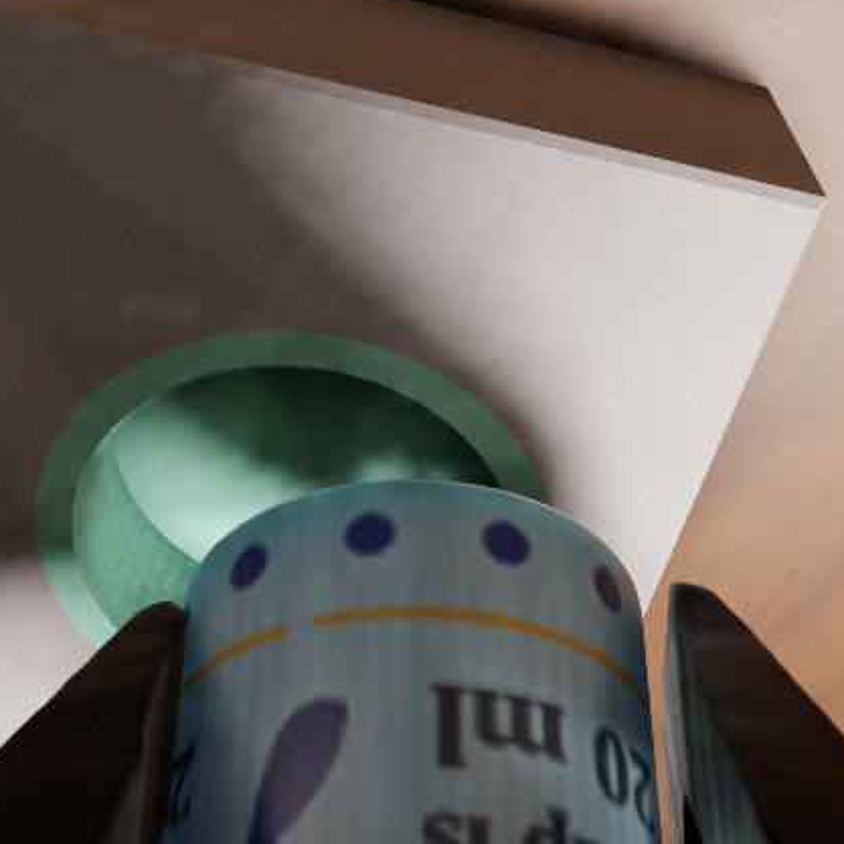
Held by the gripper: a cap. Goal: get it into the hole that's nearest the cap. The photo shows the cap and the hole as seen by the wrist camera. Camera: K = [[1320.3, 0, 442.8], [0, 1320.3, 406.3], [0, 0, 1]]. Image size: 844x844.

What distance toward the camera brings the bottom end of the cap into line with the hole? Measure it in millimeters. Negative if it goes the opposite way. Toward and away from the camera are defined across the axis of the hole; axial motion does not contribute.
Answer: -4.7

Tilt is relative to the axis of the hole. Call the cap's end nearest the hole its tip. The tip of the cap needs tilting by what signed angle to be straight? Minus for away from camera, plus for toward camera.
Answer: -13°

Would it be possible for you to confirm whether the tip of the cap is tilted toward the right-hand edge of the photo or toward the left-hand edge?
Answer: It is tilted toward the left-hand edge.

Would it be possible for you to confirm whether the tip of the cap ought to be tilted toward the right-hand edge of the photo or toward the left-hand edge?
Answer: It ought to be tilted toward the right-hand edge.

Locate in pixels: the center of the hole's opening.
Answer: x=294, y=552

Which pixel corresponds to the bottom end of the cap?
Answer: x=412, y=613

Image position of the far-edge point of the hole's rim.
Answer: x=283, y=705

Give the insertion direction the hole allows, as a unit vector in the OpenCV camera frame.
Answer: [0.01, -0.56, 0.83]

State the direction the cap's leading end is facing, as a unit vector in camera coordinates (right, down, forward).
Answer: [-0.01, -0.73, 0.68]

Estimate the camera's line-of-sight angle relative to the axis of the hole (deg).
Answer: 41

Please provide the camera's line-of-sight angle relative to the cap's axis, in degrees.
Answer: 56

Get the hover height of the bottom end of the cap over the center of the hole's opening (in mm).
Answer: 11.2

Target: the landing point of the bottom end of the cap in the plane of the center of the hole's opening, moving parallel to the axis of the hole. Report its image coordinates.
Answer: x=416, y=520

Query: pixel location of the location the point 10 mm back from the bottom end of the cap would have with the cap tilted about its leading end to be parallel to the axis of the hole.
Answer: x=407, y=712
